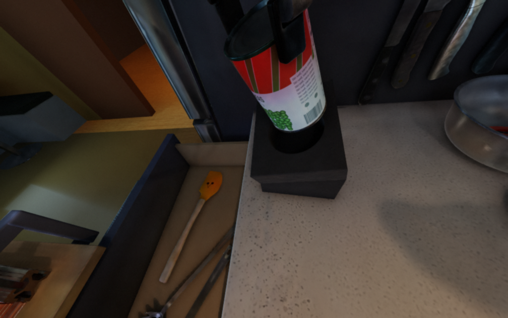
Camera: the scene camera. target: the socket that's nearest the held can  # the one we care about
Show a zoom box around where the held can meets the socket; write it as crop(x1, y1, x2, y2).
crop(190, 0, 390, 200)
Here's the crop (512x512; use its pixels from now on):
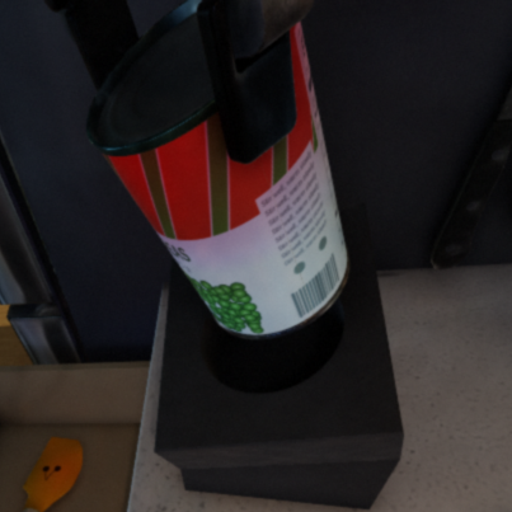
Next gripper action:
Swing the held can's back end 4 degrees to the right, pivoting on its leading end. Move the held can 12.3 mm to the left and 16.0 mm nearer to the camera. Then guide it straight in.
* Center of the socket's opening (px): (266, 328)
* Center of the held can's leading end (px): (273, 279)
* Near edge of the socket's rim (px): (287, 388)
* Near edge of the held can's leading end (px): (294, 332)
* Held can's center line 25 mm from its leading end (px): (259, 247)
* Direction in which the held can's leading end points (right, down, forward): [0.49, 0.40, 0.78]
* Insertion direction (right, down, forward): [0.43, 0.39, 0.81]
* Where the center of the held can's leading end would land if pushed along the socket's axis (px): (280, 299)
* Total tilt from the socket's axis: 4 degrees
